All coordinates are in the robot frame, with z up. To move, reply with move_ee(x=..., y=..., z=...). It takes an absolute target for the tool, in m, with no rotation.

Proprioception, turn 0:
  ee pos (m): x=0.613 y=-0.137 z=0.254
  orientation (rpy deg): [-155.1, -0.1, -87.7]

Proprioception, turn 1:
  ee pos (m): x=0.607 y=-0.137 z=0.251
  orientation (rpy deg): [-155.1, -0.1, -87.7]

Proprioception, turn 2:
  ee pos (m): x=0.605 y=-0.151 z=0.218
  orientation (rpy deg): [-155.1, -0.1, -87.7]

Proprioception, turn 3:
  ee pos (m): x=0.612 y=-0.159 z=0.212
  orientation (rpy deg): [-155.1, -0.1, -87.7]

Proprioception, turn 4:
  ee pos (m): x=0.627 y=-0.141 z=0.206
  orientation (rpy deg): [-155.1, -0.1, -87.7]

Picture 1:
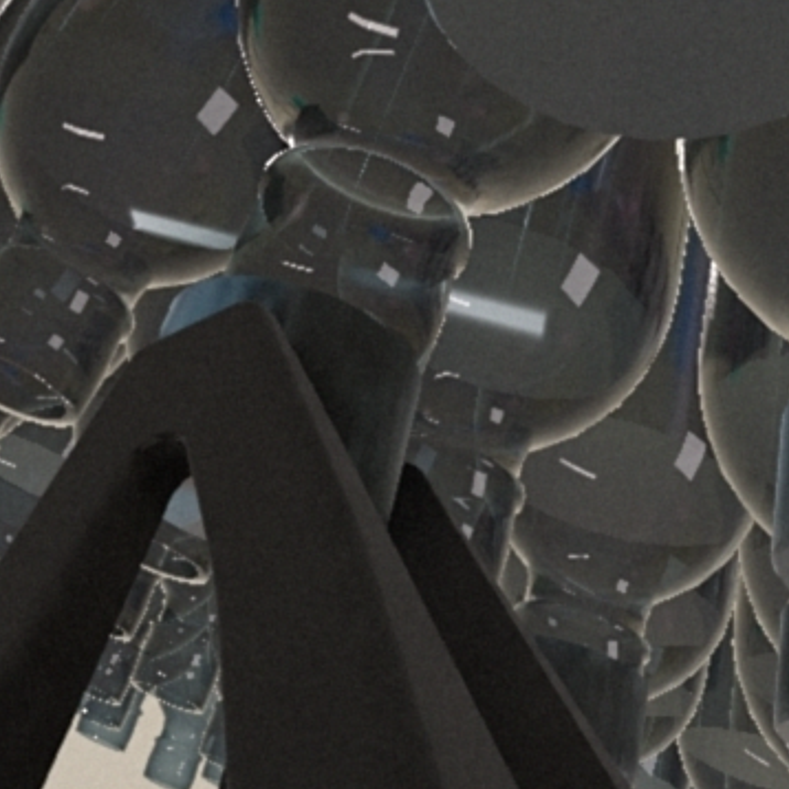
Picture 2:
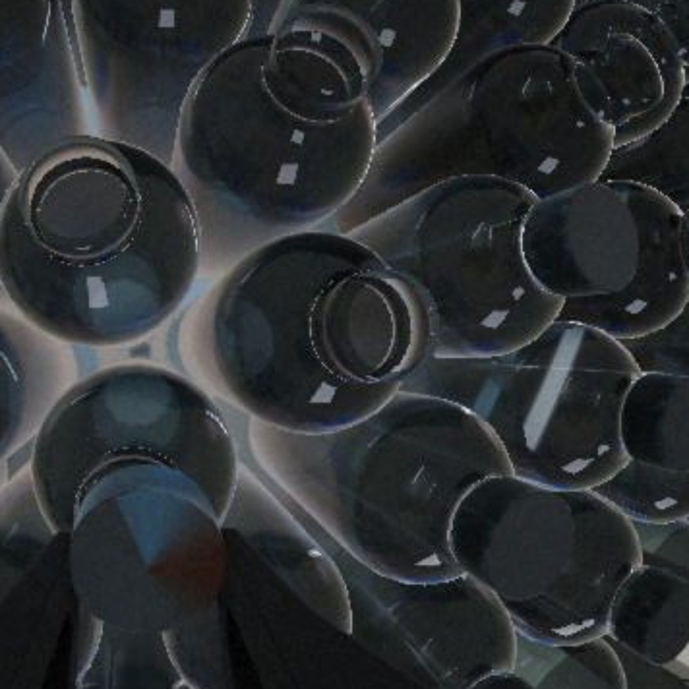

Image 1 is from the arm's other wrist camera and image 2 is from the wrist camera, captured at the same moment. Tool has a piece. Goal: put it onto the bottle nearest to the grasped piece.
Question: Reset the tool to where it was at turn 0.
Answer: move_ee(x=0.613, y=-0.137, z=0.254)
